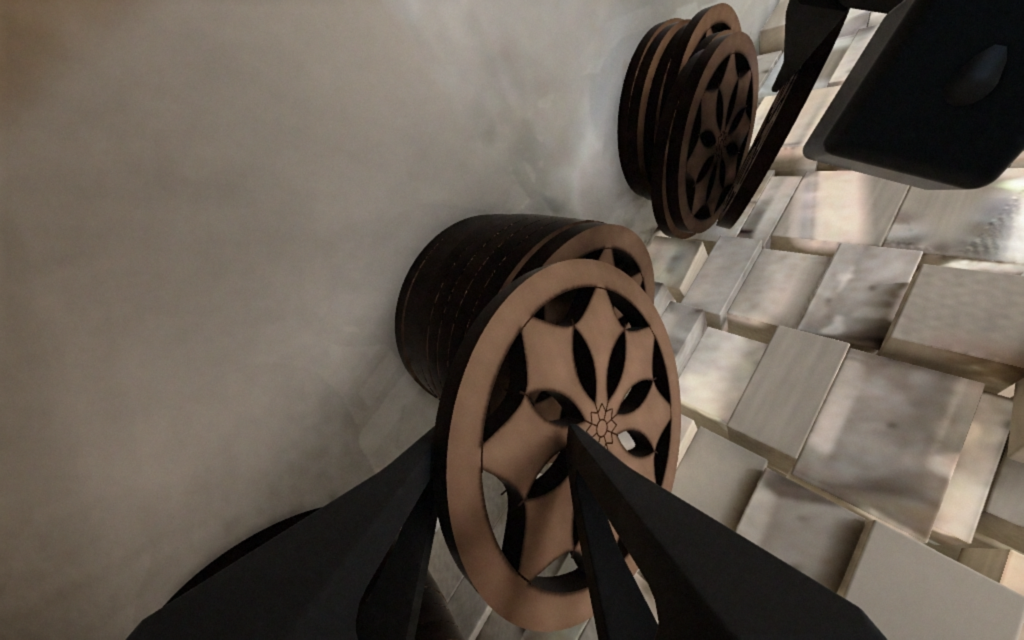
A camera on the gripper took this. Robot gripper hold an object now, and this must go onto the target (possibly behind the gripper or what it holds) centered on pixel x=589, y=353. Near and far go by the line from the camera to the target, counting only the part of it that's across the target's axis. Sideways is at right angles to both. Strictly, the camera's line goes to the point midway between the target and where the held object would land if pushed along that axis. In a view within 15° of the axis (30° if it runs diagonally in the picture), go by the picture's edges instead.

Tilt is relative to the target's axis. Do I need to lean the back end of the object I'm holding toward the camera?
No.
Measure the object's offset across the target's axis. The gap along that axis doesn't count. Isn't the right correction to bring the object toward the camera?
No
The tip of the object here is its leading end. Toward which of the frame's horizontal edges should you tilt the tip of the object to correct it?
Toward the top edge
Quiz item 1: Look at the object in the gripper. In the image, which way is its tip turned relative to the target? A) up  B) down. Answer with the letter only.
B
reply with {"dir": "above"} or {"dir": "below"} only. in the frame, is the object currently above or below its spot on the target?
{"dir": "below"}
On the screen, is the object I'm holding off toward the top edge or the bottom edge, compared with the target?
bottom
